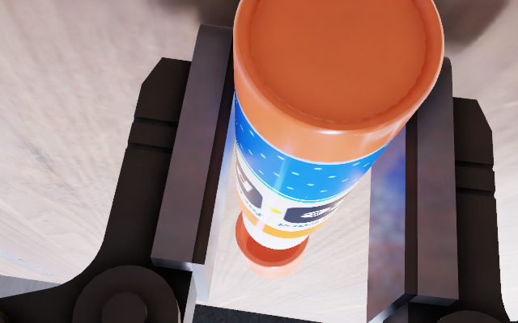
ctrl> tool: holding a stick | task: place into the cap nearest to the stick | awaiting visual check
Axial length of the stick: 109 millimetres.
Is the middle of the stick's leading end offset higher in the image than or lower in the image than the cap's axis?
lower
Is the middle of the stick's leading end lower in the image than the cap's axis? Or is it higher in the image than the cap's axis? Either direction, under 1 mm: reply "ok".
lower
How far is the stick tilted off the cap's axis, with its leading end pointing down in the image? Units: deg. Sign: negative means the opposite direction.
-1
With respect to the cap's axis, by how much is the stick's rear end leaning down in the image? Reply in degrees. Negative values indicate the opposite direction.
1
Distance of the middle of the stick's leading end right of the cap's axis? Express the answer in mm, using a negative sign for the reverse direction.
2.3
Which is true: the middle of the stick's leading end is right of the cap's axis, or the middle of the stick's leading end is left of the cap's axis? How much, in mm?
right, 2.3 mm
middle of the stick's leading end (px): (279, 212)
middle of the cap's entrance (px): (272, 230)
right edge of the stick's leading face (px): (315, 212)
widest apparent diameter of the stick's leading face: 74 px
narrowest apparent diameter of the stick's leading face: 72 px
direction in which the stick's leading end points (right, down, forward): [-0.03, 0.26, 0.96]
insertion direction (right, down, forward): [0.03, 0.29, 0.96]
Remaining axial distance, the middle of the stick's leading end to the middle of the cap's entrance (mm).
Unclear when looking along the axis: probably 27 to 49 mm. A side view would help.
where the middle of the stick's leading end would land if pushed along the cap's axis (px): (279, 234)
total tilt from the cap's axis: 4°
